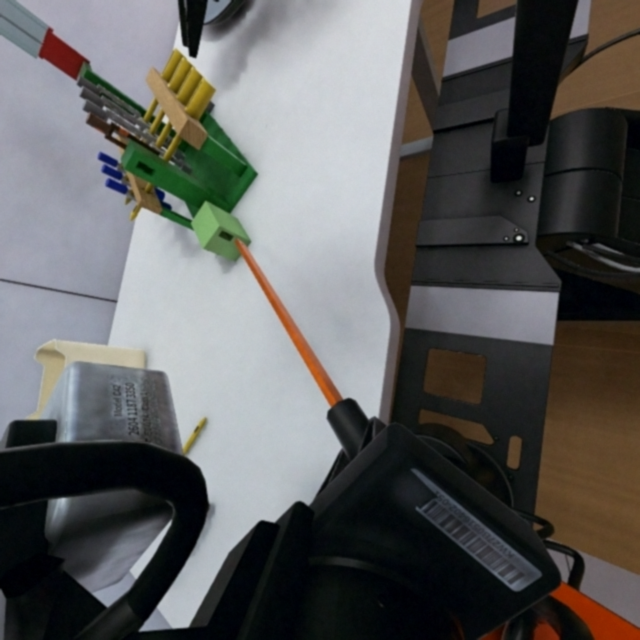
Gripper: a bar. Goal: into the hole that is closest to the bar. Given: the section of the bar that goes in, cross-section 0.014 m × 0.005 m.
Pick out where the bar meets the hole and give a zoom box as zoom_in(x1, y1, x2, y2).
zoom_in(180, 200, 280, 300)
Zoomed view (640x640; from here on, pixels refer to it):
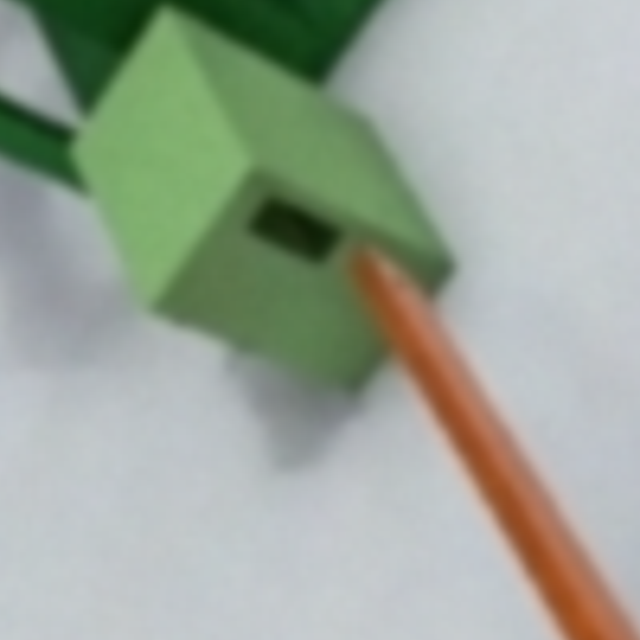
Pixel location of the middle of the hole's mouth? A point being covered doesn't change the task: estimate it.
(295,231)
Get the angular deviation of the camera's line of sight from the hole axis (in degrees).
39 degrees
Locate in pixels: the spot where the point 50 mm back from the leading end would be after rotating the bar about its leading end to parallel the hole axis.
(464,419)
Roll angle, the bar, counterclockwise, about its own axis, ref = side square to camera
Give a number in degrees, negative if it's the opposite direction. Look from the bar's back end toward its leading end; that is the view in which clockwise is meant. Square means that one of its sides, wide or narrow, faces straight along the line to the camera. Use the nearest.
21
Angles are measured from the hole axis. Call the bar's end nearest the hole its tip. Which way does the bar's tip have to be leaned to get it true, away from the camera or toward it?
Toward
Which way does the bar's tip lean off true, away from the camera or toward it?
Away
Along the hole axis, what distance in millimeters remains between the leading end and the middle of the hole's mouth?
15 mm
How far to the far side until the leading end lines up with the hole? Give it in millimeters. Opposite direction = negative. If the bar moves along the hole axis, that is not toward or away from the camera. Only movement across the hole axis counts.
1
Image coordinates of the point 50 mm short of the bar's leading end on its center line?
(439,369)
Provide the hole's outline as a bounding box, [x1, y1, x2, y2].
[242, 193, 347, 267]
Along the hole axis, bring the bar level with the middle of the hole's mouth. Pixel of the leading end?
(341,205)
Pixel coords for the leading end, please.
(367,250)
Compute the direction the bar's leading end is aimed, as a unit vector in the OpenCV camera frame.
[-0.44, -0.60, 0.67]
